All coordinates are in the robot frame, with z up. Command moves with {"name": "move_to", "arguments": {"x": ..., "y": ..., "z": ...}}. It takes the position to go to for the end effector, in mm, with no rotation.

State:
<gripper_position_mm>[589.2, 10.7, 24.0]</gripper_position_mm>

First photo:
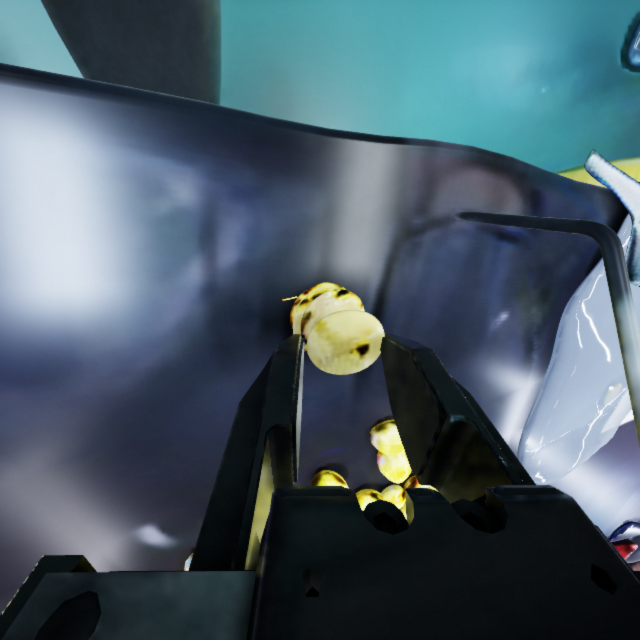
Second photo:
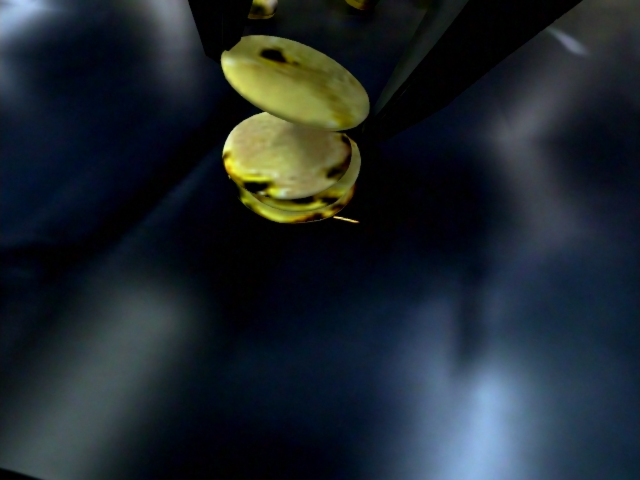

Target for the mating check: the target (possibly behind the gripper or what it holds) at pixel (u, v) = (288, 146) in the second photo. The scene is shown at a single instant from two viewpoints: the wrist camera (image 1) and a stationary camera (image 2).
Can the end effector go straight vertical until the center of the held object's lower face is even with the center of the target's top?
{"name": "move_to", "arguments": {"x": 589.2, "y": 10.7, "z": 8.3}}
